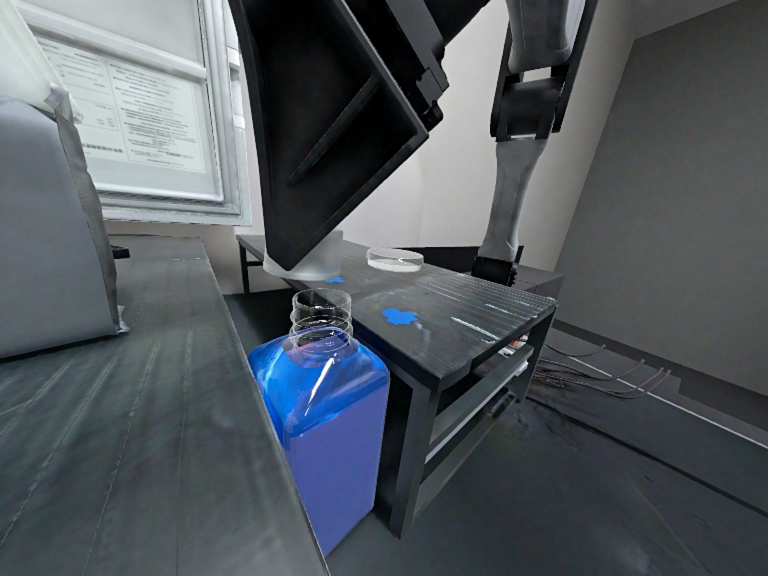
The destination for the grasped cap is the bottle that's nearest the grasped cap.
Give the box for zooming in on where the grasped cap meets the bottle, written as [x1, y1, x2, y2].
[220, 190, 410, 380]
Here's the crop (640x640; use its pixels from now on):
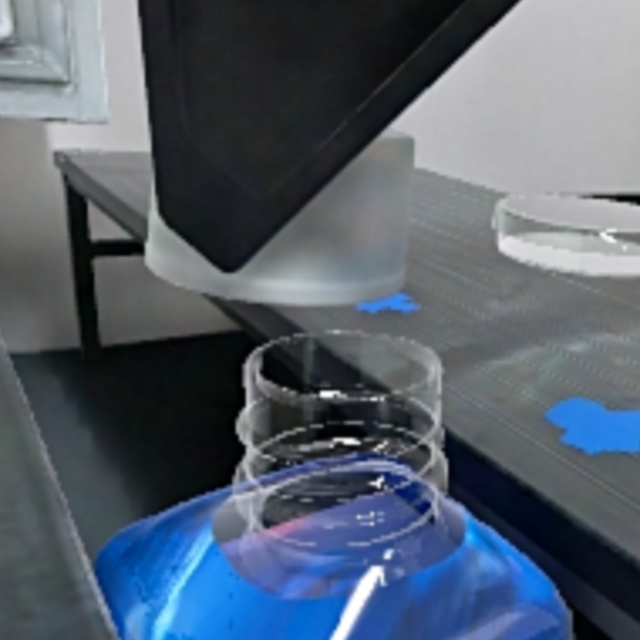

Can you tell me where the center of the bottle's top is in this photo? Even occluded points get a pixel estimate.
x=345, y=360

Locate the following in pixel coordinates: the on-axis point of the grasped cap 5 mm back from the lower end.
x=284, y=241

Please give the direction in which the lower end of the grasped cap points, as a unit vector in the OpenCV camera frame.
[-0.18, 0.94, 0.28]

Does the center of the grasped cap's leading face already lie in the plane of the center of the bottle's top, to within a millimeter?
No

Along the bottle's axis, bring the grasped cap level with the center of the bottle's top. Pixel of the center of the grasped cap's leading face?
x=283, y=355

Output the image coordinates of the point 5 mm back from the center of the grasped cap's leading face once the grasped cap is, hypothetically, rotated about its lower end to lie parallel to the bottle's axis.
x=281, y=241

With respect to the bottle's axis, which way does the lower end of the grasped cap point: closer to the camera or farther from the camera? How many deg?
0.5° closer

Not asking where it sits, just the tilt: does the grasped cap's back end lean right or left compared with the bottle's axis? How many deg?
4.6° right

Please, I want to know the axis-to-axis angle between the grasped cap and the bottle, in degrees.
4.6
